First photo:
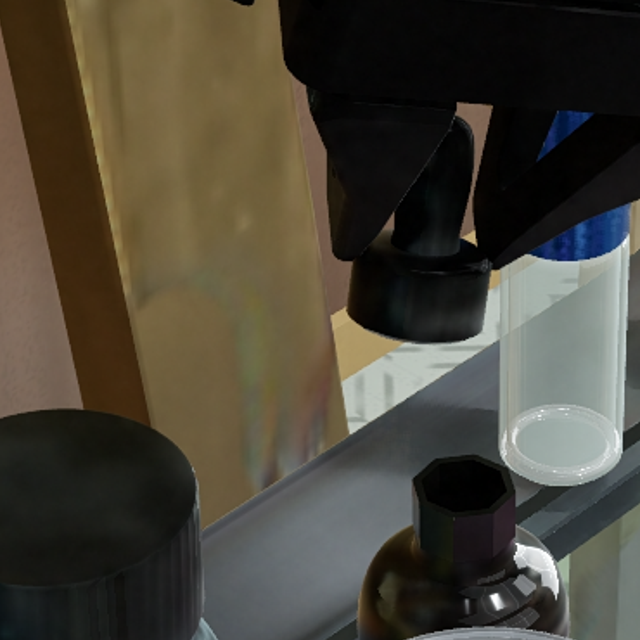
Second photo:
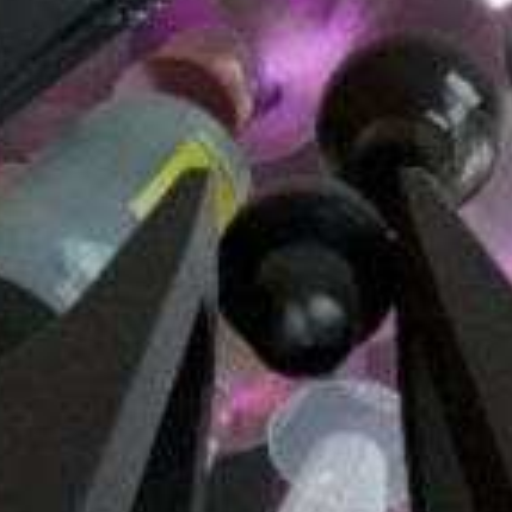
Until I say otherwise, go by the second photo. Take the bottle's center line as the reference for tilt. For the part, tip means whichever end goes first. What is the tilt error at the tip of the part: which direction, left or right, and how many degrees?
Left, 5.5°

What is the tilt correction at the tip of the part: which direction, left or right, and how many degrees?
Right, 5.5°

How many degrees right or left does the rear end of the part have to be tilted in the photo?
5.5° left.

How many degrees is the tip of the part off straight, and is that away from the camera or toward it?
16.8°, away from the camera

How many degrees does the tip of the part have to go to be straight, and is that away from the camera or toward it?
16.8°, toward the camera

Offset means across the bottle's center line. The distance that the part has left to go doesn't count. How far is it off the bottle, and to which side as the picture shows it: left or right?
8 mm to the left

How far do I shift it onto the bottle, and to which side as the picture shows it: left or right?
8 mm to the right
